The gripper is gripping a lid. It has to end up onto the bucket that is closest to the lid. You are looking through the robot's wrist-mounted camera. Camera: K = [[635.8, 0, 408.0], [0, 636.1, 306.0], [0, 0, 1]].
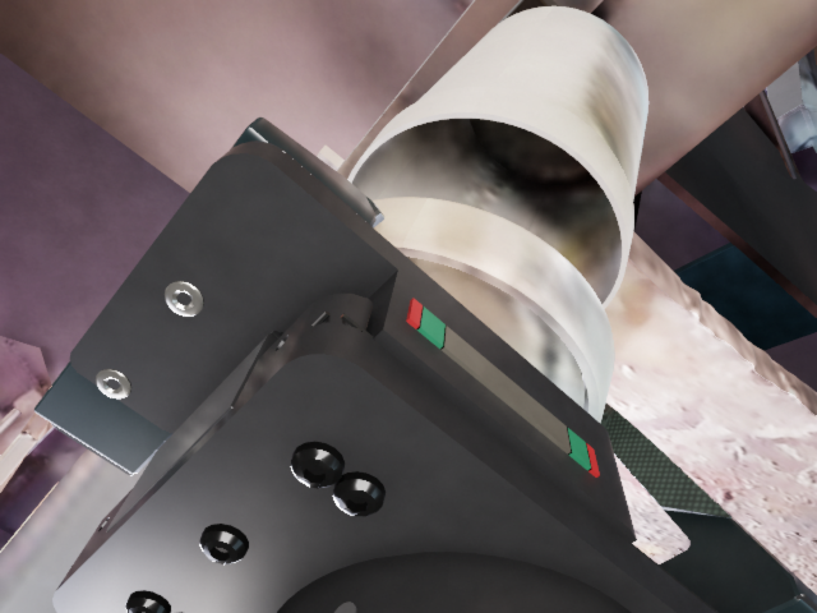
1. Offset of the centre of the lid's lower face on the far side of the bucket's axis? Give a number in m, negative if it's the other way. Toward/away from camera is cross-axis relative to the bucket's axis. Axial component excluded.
0.0090

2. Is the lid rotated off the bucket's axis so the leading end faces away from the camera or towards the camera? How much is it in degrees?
1° towards
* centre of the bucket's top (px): [472, 246]
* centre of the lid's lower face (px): [438, 332]
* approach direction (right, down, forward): [0.34, -0.68, 0.65]
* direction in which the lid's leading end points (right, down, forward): [0.34, -0.69, 0.64]
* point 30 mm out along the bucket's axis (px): [443, 310]
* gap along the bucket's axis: 0.0307 m
